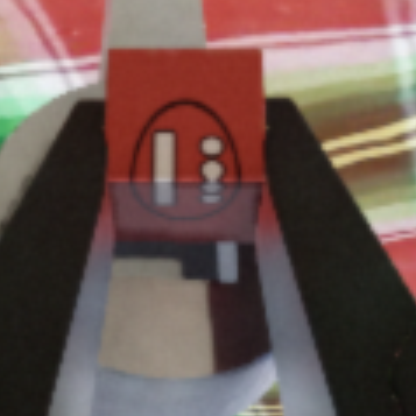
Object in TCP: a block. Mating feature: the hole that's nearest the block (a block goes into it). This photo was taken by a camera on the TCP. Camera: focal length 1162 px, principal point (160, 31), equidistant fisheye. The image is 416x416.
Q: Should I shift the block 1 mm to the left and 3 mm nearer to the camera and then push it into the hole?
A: Not yet. Tilt the block's rear end 7° to the right and 10° further from the camera, pivoting on its leading end. Then make that move, and guide it straight in.

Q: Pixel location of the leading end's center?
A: (183, 180)

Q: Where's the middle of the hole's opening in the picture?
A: (162, 215)

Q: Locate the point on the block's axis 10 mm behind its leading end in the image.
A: (184, 142)

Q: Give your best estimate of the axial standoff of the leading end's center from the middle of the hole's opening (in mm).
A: 5

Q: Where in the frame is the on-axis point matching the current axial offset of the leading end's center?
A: (168, 194)

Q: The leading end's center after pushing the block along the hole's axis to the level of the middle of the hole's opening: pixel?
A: (177, 201)

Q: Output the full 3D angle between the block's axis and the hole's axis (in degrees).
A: 12
